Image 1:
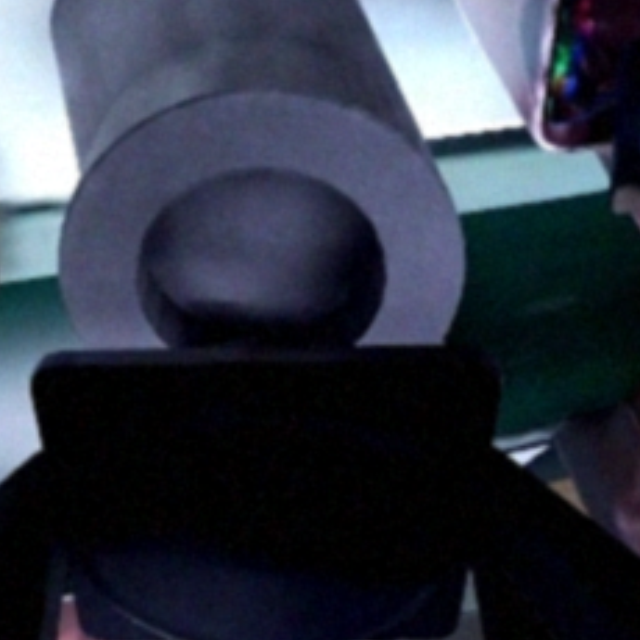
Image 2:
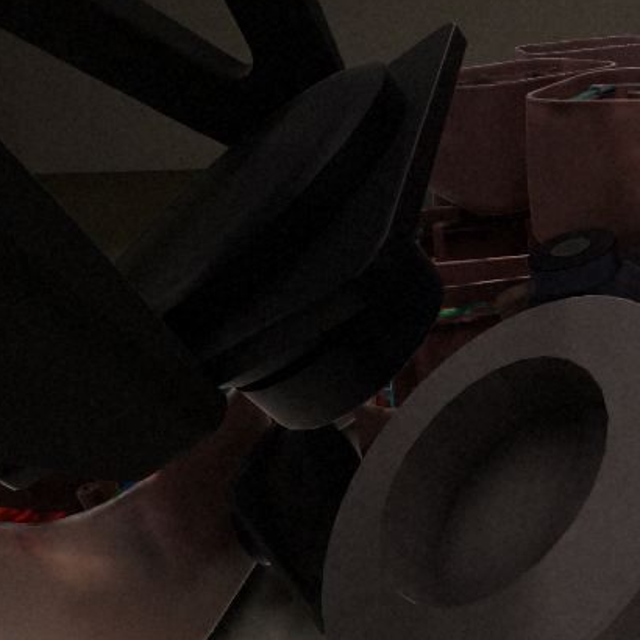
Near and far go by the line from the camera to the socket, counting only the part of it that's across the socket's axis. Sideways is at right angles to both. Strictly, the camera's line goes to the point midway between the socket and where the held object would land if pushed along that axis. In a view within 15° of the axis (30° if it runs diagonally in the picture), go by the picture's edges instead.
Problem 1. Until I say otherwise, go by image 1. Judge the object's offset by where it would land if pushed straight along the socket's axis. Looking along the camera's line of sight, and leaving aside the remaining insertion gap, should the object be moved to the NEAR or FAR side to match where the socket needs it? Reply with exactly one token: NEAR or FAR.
NEAR

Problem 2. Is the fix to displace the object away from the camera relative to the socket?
No

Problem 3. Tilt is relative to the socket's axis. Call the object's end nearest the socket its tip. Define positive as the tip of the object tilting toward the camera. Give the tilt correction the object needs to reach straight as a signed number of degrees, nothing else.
-4.4
